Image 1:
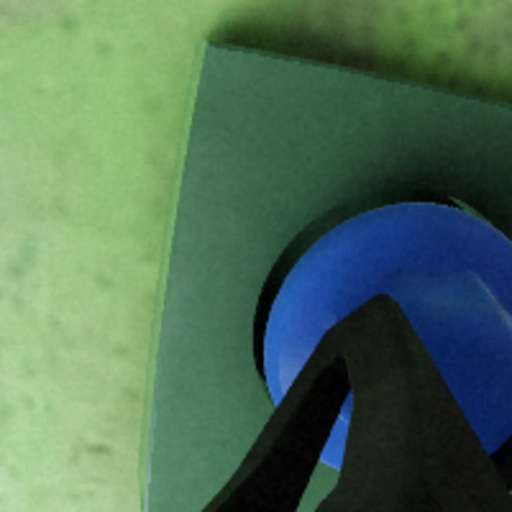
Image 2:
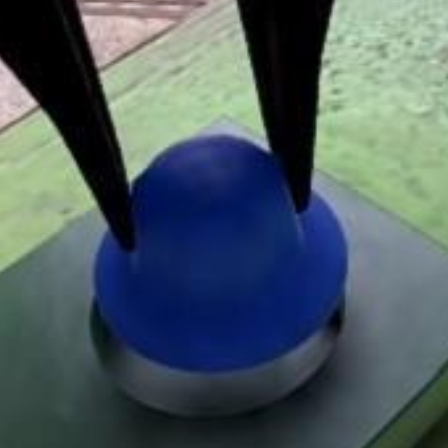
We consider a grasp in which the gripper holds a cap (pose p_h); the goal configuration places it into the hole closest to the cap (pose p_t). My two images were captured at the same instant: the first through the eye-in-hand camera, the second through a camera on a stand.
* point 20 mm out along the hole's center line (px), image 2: [204, 244]
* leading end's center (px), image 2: [220, 264]
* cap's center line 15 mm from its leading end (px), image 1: [435, 375]
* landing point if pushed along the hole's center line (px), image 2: [226, 300]
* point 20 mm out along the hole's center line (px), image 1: [429, 367]
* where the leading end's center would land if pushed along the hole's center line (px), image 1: [387, 322]
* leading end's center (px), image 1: [408, 345]
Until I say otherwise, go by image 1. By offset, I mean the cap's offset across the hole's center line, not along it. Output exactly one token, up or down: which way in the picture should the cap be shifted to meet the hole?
down
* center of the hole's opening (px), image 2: [215, 302]
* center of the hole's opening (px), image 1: [395, 330]
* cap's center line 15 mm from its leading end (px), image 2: [212, 216]
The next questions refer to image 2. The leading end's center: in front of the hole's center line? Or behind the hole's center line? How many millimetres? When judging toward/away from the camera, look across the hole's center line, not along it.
0.1 mm in front
